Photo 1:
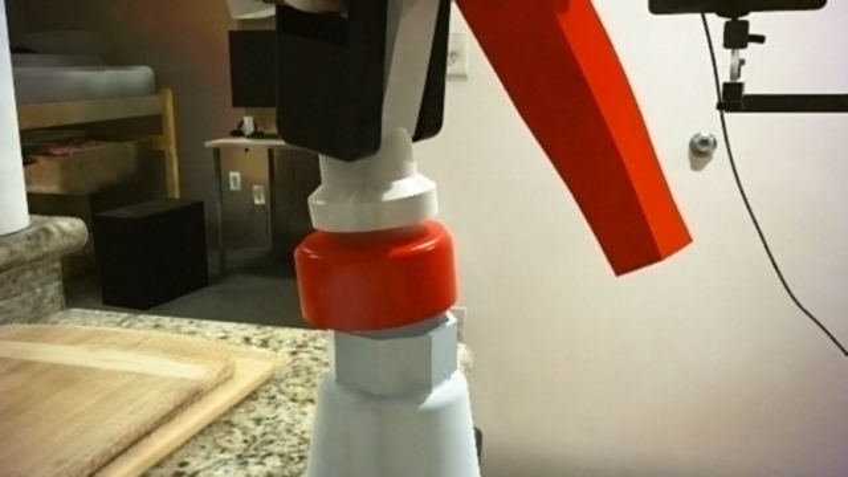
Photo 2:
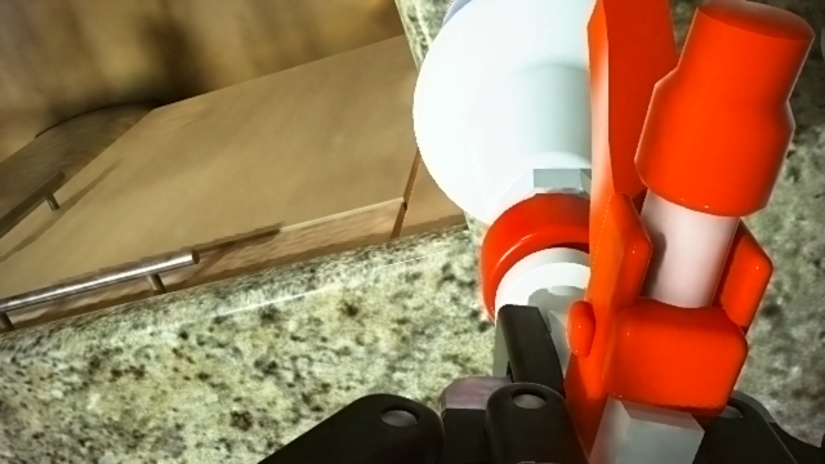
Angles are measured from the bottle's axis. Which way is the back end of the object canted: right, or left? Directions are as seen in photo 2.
It's canted right.

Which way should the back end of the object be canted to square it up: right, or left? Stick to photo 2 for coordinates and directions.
It should be canted left.

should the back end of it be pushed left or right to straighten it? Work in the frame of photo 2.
left

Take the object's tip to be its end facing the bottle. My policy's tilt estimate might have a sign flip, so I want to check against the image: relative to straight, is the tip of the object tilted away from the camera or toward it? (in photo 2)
The tip is tilted toward the camera.

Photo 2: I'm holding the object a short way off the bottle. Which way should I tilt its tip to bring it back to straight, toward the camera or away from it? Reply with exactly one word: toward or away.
away

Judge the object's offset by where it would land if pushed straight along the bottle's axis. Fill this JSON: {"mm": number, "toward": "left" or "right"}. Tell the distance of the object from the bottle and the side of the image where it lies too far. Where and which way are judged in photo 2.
{"mm": 1.2, "toward": "left"}

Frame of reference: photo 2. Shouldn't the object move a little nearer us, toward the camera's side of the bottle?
Yes

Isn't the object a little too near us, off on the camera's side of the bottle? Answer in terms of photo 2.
No

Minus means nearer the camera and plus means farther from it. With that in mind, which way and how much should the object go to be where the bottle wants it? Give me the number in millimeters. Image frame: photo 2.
-3.2 mm
